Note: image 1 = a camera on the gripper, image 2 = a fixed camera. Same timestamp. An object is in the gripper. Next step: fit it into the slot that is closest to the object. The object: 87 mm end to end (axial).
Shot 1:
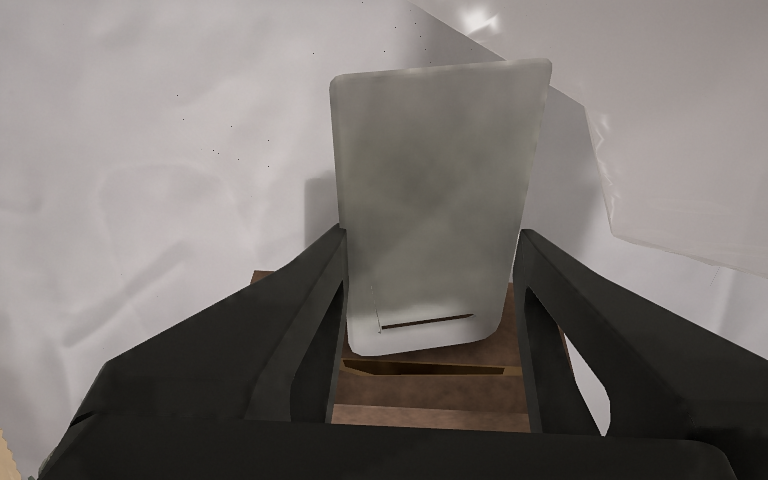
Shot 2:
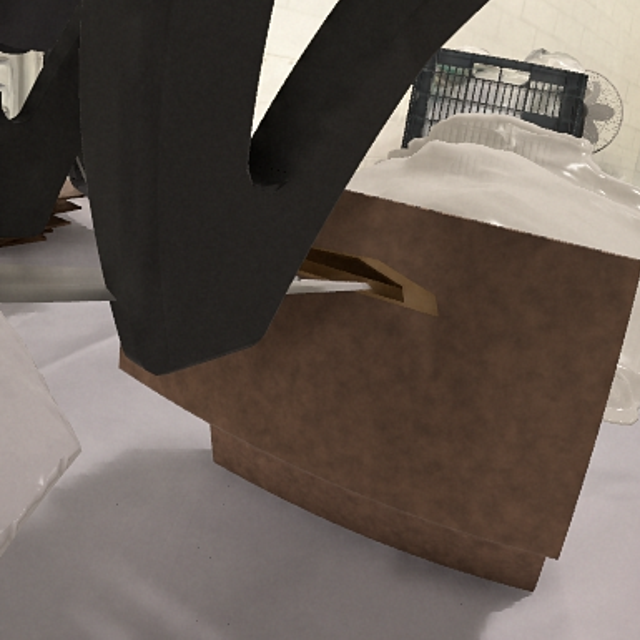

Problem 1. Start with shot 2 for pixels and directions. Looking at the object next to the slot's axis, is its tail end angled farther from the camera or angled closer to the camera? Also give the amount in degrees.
Closer, 1 degree

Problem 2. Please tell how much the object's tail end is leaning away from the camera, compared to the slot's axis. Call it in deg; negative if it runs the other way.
-1

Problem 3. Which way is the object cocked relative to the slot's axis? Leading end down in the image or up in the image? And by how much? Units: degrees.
0 degrees

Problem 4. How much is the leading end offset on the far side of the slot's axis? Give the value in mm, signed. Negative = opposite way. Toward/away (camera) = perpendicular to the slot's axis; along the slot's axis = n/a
1.3
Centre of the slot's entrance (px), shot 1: (423, 370)
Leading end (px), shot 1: (424, 349)
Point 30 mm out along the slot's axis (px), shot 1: (431, 299)
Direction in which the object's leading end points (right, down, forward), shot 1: [0.00, 0.74, 0.67]
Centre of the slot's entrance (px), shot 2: (286, 251)
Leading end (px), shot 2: (269, 279)
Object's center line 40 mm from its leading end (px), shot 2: (69, 276)
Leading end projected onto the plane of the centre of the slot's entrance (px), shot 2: (279, 278)
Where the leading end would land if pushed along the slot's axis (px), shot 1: (423, 356)
